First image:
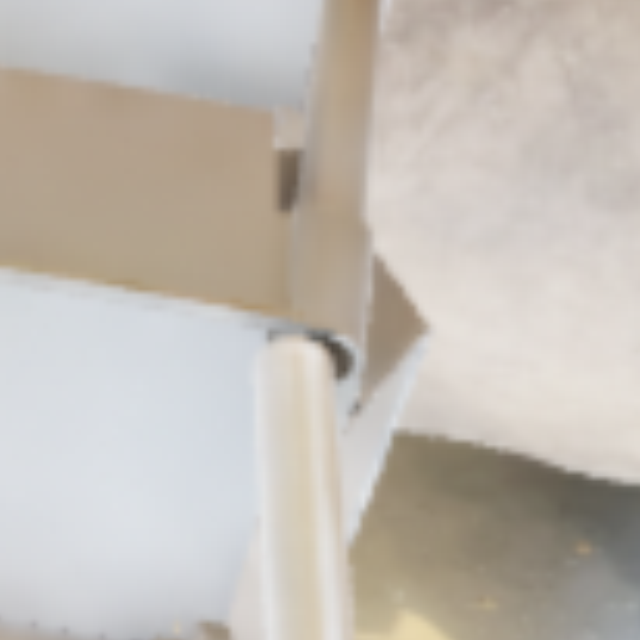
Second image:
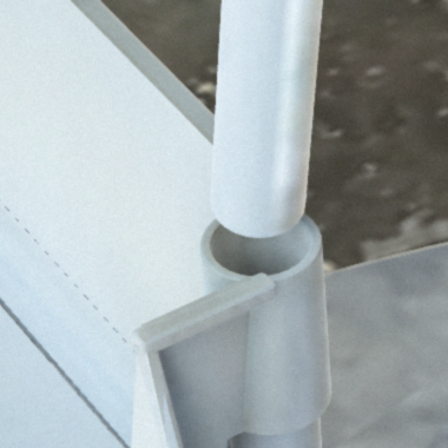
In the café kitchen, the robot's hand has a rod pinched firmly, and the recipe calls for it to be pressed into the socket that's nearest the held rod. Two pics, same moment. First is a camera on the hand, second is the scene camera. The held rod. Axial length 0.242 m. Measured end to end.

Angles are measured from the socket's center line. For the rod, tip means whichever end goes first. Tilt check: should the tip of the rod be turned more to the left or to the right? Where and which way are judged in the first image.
right
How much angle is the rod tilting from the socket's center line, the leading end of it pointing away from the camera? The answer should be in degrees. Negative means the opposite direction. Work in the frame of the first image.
1.2
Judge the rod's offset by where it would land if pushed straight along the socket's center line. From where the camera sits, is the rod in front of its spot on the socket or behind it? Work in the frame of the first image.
in front
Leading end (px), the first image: x=292, y=362
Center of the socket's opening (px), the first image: x=313, y=359
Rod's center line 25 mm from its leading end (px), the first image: x=299, y=473
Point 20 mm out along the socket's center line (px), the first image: x=303, y=445
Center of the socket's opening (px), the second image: x=260, y=242
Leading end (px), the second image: x=257, y=204
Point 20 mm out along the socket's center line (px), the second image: x=252, y=139
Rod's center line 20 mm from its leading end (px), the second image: x=264, y=110
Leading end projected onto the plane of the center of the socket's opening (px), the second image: x=259, y=222
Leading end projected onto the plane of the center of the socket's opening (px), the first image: x=294, y=347
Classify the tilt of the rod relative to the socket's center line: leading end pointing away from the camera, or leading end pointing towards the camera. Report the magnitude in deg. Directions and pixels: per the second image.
6.4 degrees away
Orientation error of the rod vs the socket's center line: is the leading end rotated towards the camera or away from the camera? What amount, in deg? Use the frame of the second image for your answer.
6.4 degrees away
